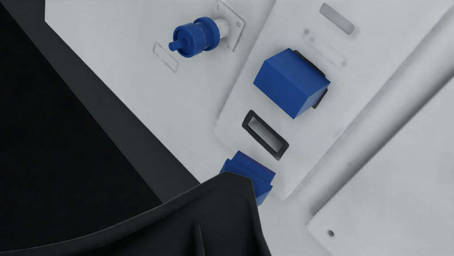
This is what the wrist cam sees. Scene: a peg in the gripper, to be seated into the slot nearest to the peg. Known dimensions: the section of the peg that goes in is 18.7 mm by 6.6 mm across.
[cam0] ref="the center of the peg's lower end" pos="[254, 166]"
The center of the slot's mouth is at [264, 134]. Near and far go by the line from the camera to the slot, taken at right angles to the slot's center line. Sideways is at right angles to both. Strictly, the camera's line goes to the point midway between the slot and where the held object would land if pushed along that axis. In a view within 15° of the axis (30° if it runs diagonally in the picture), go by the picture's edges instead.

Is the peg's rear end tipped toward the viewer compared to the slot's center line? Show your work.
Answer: Leading end at [254, 166]
10 mm back along its center line: [245, 179]
If it were straight, that would be at [239, 177]
The difference has a component of 2.8 px toward the viewer
At about 1.53 px/mm, that's 2.8 / 1.53 = 1.8 mm
Its rear end leans asin(1.8 / 10) = 10° that way, so its leading end points away from the viewer
=> yes
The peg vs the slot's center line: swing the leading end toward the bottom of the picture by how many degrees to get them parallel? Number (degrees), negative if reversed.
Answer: +12
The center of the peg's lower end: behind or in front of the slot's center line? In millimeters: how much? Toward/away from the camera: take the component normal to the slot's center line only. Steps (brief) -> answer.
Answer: Leading end at [254, 166], slot at [264, 134]
Gap along the axis ≈ 16.6 mm
Pushed straight in, it lands at [275, 149]
Its miss has a component of 0.3 px toward the viewer
Scale that way ≈ 1.55 px/mm
Offset = 0.3 / 1.55 = 0.2 mm
=> 0.2 mm in front
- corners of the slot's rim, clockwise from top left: [252, 115], [283, 144], [276, 154], [246, 125]
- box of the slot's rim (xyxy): [246, 115, 283, 154]
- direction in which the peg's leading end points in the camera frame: [0.41, -0.46, 0.79]
